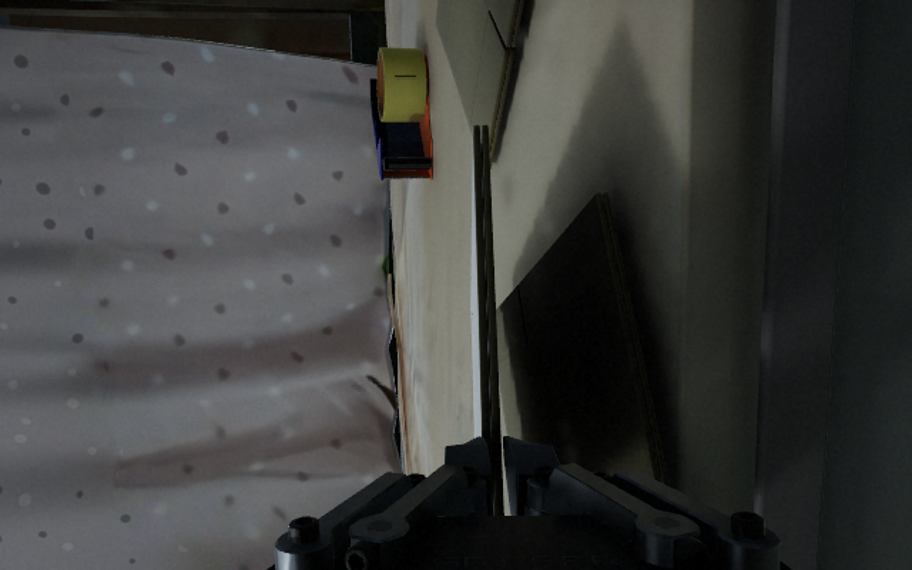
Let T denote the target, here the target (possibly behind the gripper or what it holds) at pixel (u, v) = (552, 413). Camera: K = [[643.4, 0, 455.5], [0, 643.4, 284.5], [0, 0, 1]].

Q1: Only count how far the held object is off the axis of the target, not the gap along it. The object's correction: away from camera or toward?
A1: Away from the camera.

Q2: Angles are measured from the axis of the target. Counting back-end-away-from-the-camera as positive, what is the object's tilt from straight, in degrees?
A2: 12.2 degrees

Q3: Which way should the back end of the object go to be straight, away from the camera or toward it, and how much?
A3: Toward the camera, 12.2 degrees.

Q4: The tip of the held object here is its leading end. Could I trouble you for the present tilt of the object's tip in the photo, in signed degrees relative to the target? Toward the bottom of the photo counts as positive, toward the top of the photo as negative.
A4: +4.6°

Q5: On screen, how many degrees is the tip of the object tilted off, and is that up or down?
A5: 4.6°, down

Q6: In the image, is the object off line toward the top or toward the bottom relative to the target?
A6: Toward the top

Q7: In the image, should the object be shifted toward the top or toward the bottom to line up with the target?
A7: Toward the bottom

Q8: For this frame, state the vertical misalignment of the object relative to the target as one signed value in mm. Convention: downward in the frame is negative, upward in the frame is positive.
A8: +14.9 mm
